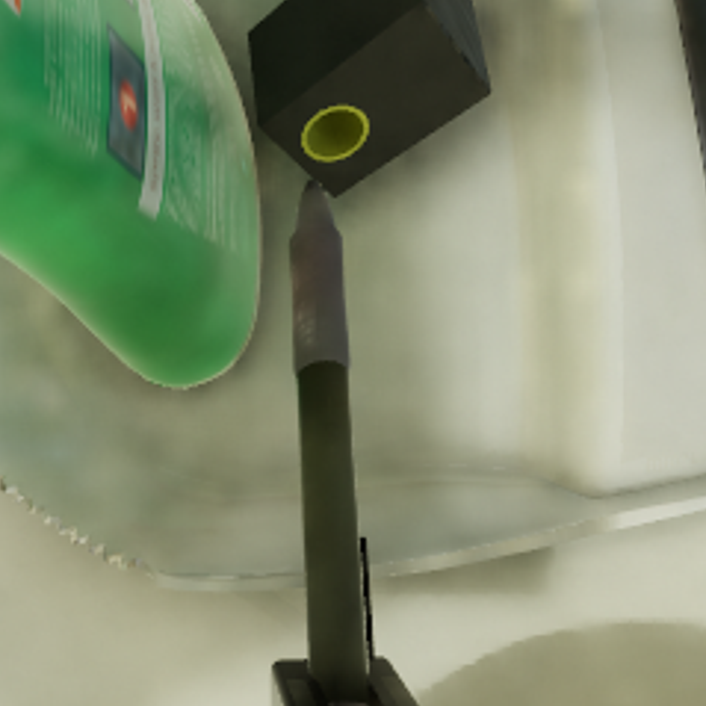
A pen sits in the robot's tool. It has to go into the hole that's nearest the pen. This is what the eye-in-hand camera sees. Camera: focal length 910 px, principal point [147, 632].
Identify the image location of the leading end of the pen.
[311, 184]

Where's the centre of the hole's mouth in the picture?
[334, 134]

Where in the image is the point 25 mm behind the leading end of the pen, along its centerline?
[317, 280]

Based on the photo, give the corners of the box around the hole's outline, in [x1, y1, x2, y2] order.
[306, 110, 363, 157]

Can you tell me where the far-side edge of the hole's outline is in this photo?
[337, 156]

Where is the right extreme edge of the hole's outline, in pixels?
[363, 126]

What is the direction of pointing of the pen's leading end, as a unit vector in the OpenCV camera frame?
[0.02, -0.94, 0.33]

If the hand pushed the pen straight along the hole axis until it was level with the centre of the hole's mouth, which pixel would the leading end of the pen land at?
[305, 132]

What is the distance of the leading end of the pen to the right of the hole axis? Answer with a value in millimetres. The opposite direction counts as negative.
-6

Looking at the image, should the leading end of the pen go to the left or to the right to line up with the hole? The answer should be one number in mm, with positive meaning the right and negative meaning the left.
+6

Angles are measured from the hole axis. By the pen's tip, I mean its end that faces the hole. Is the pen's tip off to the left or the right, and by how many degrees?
The right, 3°

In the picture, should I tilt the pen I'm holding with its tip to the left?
Yes

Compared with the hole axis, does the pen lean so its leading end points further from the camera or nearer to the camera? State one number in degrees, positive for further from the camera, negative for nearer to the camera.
+1

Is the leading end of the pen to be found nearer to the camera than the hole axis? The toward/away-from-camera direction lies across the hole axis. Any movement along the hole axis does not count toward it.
yes

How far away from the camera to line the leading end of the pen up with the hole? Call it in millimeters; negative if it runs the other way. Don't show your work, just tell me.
+3
